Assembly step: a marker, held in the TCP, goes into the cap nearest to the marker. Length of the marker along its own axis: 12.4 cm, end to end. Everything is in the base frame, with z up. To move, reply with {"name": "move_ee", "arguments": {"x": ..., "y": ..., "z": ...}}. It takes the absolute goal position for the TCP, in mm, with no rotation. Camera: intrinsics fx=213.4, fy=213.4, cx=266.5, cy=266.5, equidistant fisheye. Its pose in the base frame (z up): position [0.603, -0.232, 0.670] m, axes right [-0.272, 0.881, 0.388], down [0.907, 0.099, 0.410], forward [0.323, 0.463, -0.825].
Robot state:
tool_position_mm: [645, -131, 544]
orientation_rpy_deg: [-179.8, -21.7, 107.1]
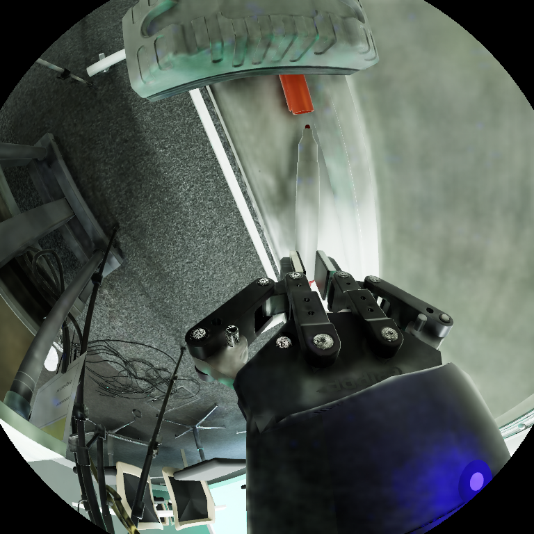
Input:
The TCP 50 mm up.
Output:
{"name": "move_ee", "arguments": {"x": 645, "y": -131, "z": 594}}
